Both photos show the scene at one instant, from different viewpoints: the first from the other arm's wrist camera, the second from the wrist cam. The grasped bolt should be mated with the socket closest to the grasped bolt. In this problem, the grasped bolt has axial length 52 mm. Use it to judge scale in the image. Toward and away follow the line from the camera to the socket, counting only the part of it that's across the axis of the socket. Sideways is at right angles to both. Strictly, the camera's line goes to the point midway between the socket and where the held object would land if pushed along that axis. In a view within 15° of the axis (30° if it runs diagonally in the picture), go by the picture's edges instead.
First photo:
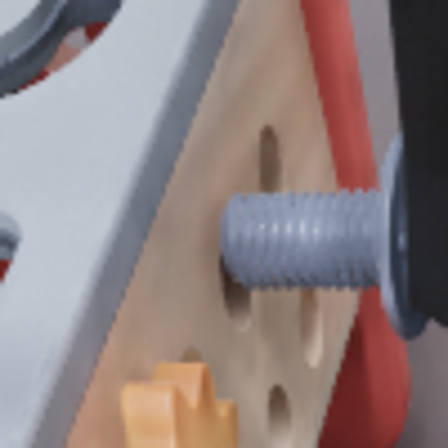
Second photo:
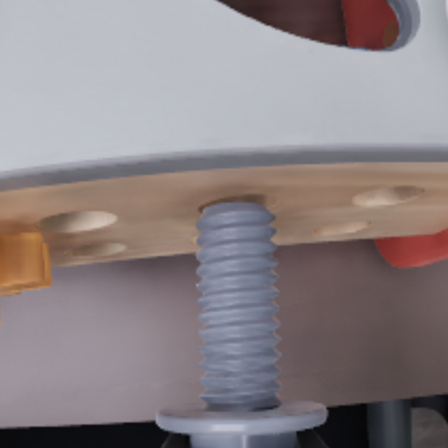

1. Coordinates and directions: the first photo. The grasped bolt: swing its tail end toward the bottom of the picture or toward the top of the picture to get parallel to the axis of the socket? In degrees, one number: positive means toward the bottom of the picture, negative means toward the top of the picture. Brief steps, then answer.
Leading end at (234, 239)
30 mm back along its center line: (364, 237)
If it were straight, that would be at (367, 227)
The difference has a component of 9.5 px toward the bottom of the picture
At about 6.34 px/mm, that's 9.5 / 6.34 = 1.5 mm
Its tail end leans asin(1.5 / 30) = 3° that way, so its leading end points toward the top of the picture
So: -3
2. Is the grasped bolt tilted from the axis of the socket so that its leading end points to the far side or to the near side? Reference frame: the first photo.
Far side
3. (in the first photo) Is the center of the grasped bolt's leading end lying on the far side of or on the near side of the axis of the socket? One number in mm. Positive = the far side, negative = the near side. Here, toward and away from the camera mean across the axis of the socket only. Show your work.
The first photo: leading end at (234, 239), socket at (236, 282)
The second photo: leading end at (237, 210), socket at (238, 205)
Let g be the gap along the axis, d the offset away from the first photo's camera, and s the offset downward in the first photo
s ≈ -7.2 mm
In the first photo it looks 0.5 mm out along the axis: 0.92 g + 0.38 d + 0.01 s = 0.5
In the second photo it looks -0.3 mm across the axis (right is positive): 0.76 d - 0.65 s = -0.3
Solving: g = 3.3 mm, d = -6.6 mm
So: -6.6
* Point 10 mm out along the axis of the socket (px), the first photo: (278, 279)
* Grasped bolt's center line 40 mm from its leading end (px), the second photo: (243, 415)
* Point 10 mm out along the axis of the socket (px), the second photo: (244, 251)
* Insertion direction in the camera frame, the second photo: [-0.11, -0.99, 0.04]
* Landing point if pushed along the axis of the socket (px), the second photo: (235, 194)
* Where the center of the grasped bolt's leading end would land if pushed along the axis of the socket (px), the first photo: (220, 241)
